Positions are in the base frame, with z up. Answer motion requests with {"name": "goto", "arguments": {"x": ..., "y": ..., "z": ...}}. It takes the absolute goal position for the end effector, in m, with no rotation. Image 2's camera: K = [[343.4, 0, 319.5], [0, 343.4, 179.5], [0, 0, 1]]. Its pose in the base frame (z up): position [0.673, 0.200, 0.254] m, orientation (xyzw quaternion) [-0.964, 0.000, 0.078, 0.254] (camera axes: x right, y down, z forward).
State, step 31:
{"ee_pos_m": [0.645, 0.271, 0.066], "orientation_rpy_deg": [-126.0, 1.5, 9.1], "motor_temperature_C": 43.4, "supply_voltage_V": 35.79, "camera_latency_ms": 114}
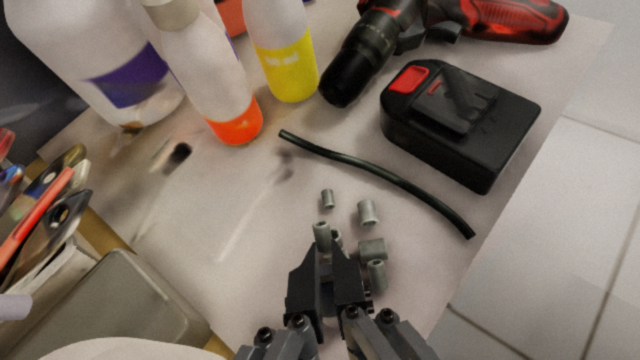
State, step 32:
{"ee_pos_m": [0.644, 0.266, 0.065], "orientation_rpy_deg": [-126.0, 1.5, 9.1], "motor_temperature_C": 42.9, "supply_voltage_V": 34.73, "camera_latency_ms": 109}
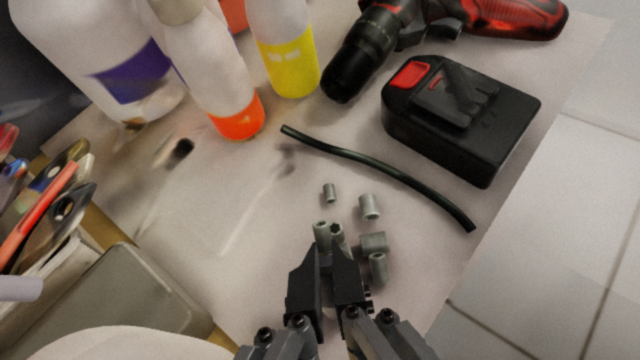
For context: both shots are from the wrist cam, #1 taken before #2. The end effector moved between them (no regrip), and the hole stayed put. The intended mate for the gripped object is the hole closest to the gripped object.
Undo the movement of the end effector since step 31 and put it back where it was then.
{"name": "goto", "arguments": {"x": 0.645, "y": 0.271, "z": 0.066}}

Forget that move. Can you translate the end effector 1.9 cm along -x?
{"name": "goto", "arguments": {"x": 0.625, "y": 0.266, "z": 0.065}}

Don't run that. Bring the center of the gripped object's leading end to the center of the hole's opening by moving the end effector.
{"name": "goto", "arguments": {"x": 0.646, "y": 0.259, "z": 0.065}}
